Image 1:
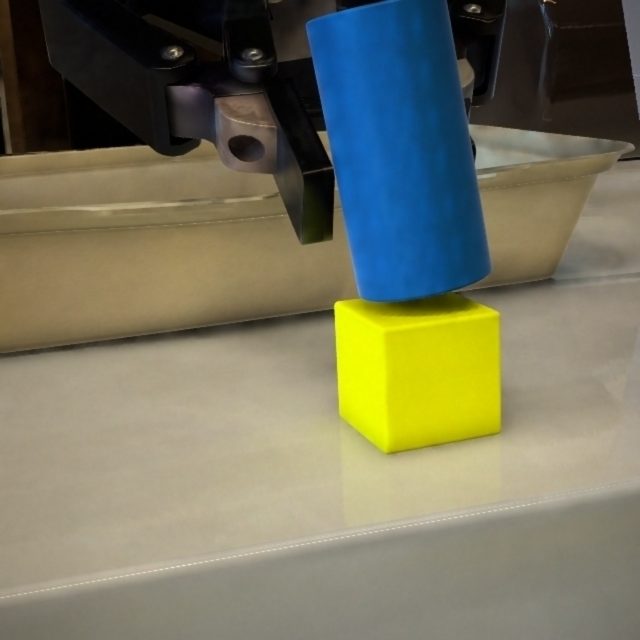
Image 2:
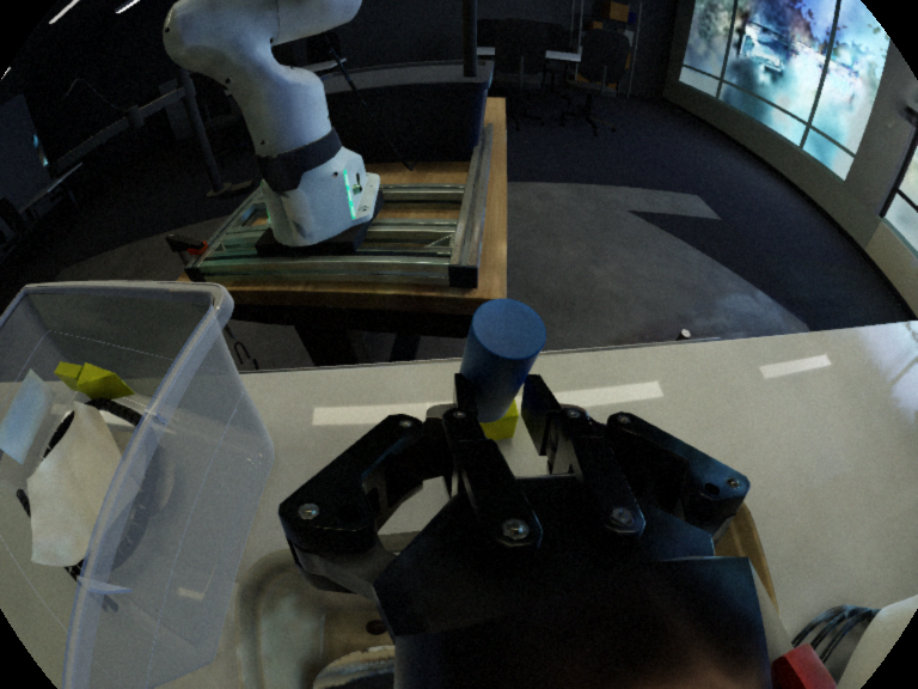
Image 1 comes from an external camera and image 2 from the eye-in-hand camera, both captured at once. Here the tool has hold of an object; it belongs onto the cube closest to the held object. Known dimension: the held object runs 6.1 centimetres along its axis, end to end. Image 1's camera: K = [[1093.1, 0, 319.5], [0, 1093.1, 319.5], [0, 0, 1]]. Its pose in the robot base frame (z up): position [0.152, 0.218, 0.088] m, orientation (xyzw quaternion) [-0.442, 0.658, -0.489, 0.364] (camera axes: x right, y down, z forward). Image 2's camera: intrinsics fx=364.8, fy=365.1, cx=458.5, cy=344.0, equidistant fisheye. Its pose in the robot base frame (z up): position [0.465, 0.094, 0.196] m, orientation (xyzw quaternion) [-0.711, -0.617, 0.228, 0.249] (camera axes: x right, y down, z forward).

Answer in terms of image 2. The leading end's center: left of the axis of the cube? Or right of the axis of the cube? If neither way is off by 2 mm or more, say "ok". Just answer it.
Left

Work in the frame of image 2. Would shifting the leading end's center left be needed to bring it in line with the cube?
No

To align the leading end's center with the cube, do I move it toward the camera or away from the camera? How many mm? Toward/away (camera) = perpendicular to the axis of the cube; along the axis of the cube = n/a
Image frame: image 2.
Away, 2.7 mm

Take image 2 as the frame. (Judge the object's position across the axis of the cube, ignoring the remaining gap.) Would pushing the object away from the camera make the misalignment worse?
No

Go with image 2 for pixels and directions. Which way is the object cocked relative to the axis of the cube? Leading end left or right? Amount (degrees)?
Left, 9°

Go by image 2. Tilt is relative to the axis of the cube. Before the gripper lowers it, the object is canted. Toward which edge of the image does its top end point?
Right

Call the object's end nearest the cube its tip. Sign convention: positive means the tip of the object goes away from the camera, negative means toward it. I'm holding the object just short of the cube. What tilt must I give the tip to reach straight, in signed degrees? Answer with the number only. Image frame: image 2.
-4

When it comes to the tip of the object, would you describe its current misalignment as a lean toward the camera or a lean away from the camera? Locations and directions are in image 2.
Away
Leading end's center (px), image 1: (425, 284)
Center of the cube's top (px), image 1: (414, 305)
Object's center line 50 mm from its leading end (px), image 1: (381, 58)
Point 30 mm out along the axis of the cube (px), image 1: (411, 169)
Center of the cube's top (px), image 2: (488, 396)
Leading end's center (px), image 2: (482, 396)
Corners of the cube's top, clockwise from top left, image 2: (459, 378), (508, 372), (519, 416), (466, 423)
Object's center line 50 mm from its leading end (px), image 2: (505, 343)
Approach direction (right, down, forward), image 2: [0.02, 0.64, 0.77]
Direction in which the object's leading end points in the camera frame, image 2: [-0.13, 0.56, 0.82]
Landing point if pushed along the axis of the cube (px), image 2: (482, 400)
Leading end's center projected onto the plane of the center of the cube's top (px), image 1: (426, 301)

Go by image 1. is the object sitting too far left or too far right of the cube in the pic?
too far right

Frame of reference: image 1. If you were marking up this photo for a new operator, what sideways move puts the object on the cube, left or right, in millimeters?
Left, 2.5 mm
